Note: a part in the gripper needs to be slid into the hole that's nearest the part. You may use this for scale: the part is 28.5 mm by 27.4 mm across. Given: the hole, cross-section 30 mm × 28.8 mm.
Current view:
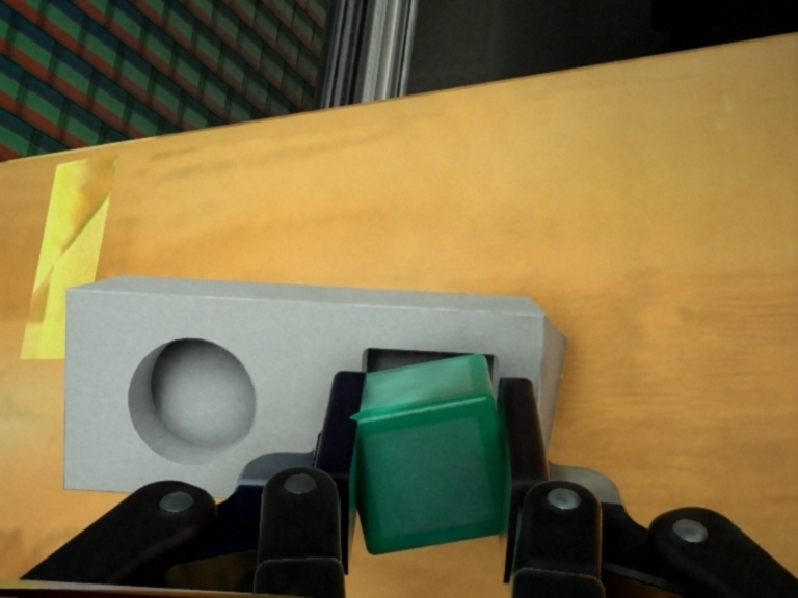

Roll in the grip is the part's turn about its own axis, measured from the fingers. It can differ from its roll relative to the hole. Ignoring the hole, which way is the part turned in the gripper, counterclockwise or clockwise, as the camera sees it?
It's turned counterclockwise in the gripper.
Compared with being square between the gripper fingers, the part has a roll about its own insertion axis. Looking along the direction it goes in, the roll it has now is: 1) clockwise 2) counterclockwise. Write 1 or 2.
2
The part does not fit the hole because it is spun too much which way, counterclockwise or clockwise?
counterclockwise
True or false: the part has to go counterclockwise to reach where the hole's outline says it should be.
False.
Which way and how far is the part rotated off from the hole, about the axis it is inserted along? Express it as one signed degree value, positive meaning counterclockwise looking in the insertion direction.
+14°
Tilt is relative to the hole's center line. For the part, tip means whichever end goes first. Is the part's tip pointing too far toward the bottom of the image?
No
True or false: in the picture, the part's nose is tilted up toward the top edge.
True
